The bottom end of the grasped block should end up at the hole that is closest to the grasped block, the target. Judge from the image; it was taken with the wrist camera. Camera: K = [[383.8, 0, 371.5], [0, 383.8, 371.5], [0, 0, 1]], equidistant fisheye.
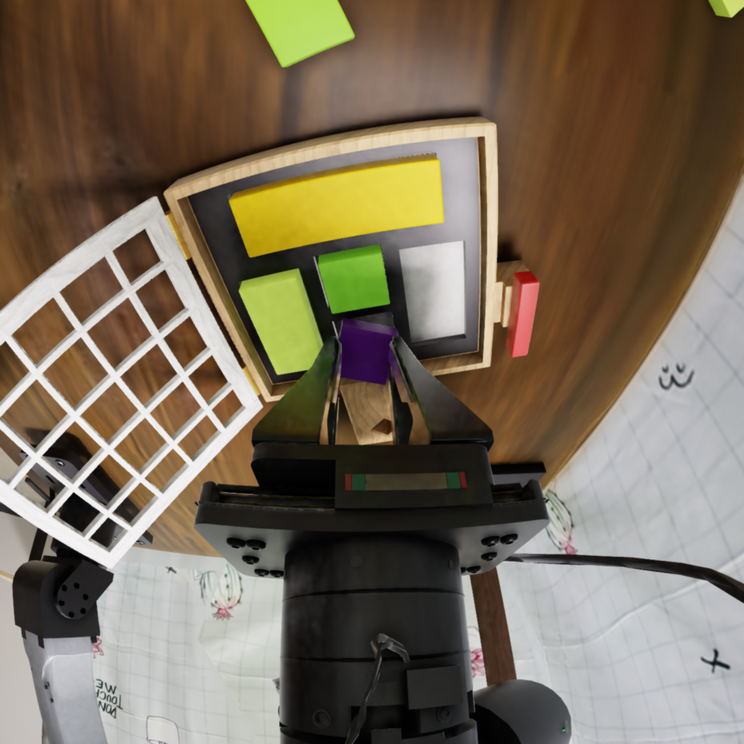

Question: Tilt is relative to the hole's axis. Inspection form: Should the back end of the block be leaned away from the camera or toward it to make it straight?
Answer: The back end should be leaned 15° away from the camera.
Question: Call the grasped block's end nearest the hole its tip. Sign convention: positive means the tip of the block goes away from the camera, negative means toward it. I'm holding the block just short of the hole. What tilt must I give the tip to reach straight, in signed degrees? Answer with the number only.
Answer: -15
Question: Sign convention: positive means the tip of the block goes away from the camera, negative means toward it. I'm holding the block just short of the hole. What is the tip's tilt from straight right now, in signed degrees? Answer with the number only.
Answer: 15
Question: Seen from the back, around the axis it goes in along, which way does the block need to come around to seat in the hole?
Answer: Counterclockwise
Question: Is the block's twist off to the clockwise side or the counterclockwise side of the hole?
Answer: clockwise
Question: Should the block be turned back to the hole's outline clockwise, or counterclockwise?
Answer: counterclockwise
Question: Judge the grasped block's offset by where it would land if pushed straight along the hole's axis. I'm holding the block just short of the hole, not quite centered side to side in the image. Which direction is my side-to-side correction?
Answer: Rightward.
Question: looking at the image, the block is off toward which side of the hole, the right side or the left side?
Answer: the left side
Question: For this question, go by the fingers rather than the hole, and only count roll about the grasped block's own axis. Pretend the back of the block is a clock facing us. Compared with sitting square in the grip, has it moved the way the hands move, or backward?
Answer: It has moved the way the hands move, 10°.
